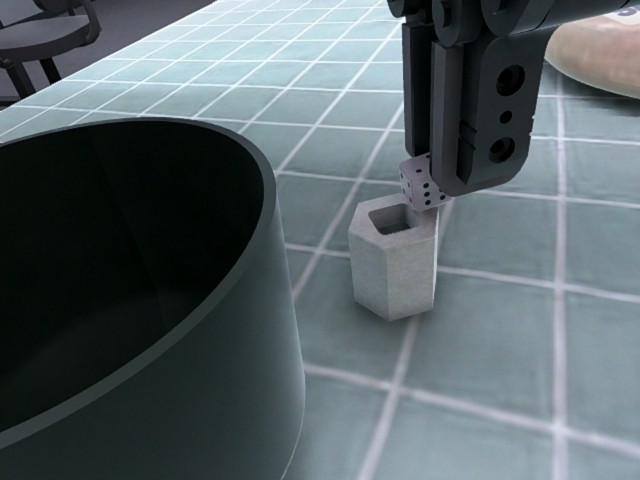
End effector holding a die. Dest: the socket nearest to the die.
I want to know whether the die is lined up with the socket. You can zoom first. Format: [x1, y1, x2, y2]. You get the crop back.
[330, 90, 540, 300]
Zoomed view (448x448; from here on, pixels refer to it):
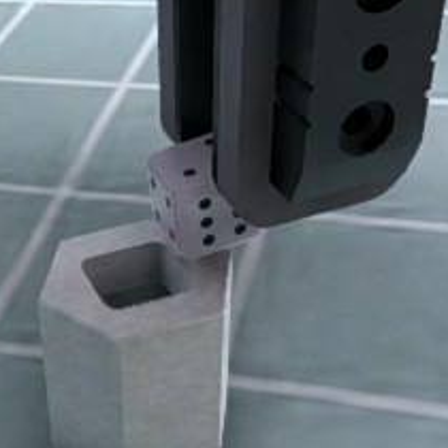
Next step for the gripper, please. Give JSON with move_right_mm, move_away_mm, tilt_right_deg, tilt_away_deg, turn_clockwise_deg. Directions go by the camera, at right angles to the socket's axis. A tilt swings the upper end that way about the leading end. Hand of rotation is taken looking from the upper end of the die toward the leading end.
{"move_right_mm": -9.1, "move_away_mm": -6.6, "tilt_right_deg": 6, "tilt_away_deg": 3, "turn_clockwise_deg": -1}
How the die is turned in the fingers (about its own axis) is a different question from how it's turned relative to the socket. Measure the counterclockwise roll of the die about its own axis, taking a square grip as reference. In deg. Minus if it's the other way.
-1
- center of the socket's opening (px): [136, 274]
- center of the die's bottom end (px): [207, 230]
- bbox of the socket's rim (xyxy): [76, 239, 199, 312]
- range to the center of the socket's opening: 13.3 cm
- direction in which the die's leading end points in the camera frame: [0.22, 0.75, 0.62]
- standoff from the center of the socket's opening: 2 mm
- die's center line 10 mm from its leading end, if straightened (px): [209, 163]
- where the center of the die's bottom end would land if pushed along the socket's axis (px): [207, 244]
